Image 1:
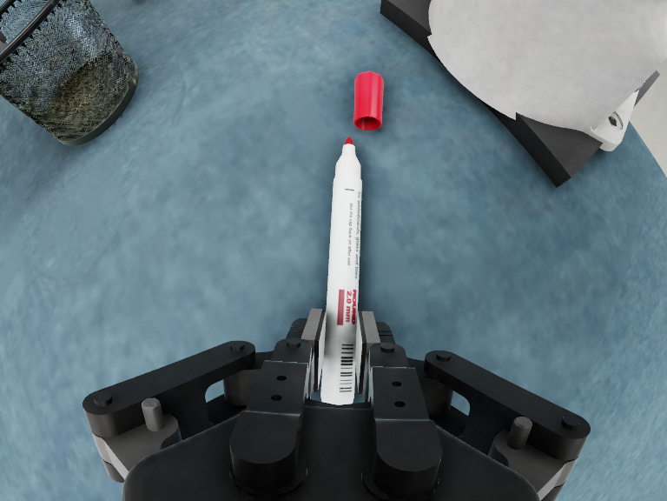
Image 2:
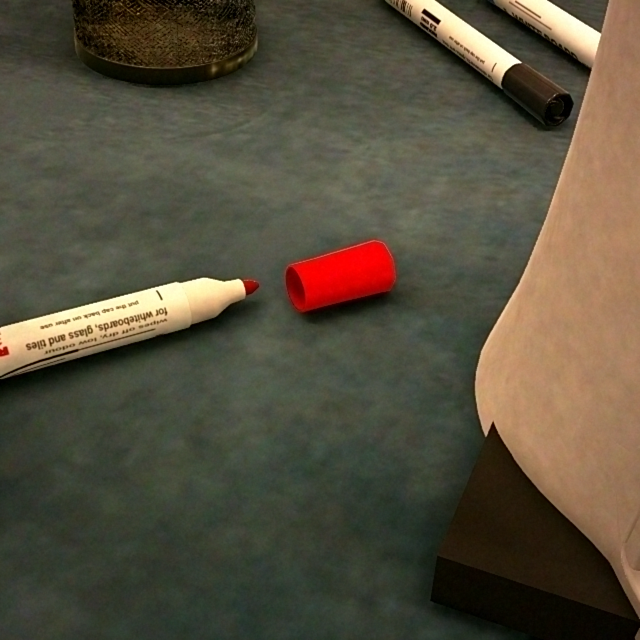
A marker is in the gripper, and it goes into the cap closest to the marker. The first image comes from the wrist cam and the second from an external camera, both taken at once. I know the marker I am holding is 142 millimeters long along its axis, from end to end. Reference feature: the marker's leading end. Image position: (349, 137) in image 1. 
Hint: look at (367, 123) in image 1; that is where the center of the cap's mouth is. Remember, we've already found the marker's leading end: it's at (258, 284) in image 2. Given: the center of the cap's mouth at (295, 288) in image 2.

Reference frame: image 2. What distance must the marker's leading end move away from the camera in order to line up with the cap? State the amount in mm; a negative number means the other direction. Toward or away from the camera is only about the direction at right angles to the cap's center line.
-9
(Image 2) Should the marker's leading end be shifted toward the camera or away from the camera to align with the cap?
toward
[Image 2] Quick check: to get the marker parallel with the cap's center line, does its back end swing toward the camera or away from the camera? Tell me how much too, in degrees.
2 degrees away
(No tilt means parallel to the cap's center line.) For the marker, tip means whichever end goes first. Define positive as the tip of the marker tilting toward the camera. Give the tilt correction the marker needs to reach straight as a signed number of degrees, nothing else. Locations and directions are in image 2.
2
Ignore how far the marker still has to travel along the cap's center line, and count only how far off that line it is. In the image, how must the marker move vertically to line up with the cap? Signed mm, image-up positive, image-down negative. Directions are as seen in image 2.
-4 mm
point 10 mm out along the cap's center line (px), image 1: (367, 139)
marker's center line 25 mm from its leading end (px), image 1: (347, 178)
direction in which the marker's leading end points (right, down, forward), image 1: [0.05, -0.97, 0.23]
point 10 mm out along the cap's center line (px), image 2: (266, 296)
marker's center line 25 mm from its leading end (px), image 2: (185, 303)
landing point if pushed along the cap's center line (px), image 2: (282, 278)
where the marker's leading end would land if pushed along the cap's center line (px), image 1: (350, 124)
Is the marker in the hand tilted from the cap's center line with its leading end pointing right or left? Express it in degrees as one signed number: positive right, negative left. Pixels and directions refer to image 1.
-1
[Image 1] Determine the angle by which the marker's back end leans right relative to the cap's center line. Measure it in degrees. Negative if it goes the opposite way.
1
